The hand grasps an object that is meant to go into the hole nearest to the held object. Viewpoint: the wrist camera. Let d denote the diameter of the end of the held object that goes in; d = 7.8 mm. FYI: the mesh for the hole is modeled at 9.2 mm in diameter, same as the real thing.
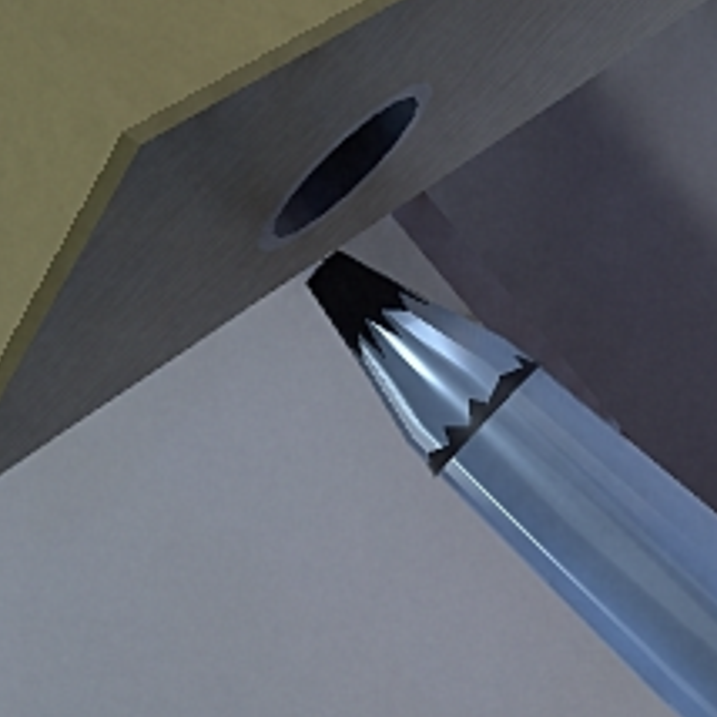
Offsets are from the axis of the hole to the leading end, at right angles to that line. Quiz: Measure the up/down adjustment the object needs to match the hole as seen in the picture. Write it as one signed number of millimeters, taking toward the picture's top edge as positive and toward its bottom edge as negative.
+4 mm

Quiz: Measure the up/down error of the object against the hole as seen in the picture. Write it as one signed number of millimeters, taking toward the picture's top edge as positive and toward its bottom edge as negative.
-4 mm

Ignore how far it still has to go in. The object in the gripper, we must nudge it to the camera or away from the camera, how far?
Away from the camera, 2 mm.

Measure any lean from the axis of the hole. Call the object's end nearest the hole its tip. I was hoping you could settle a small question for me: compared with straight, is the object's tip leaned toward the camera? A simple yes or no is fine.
Yes

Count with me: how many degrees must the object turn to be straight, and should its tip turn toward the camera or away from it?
4 degrees, away from the camera.

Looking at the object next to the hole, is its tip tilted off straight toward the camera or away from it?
Its tip is tilted off toward the camera.

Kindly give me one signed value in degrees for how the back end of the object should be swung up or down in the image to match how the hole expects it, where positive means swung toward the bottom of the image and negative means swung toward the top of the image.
+2°

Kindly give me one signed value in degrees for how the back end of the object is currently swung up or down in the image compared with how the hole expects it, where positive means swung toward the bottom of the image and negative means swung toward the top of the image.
-2°
